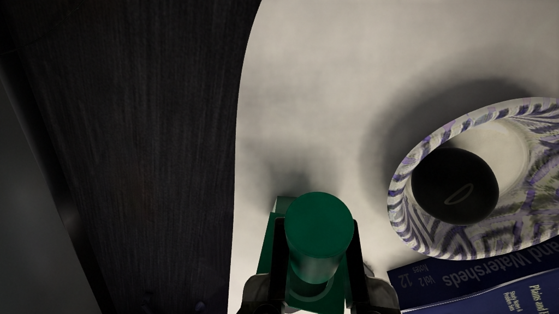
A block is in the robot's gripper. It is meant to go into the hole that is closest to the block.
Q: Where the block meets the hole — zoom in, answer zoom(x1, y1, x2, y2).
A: zoom(270, 190, 380, 300)
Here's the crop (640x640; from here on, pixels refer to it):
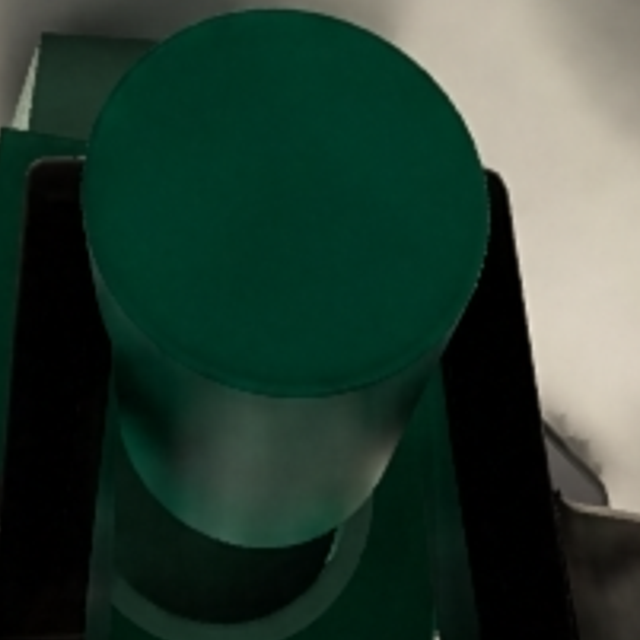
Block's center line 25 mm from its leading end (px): [263, 321]
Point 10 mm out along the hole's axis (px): [214, 457]
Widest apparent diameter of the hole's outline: 294 px
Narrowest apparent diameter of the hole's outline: 265 px
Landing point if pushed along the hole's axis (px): [247, 441]
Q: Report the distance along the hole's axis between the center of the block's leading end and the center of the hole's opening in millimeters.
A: Unclear when looking along the axis: about 17 to 37 mm. A look from the side would settle it.
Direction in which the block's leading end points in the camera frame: [0.08, 0.60, 0.80]
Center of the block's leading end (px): [253, 394]
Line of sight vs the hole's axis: 7.7°
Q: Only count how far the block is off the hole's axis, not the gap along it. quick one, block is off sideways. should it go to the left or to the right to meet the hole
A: to the left
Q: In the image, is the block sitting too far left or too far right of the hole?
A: Right
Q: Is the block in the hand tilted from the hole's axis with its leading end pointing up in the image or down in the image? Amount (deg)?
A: 3.7° down
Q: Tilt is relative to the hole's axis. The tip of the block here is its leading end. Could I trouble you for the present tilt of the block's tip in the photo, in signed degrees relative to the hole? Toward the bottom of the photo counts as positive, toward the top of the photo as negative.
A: +3.7°
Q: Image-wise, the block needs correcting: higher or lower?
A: Lower
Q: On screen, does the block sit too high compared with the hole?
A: Yes
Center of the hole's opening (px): [214, 470]
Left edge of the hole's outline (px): [81, 472]
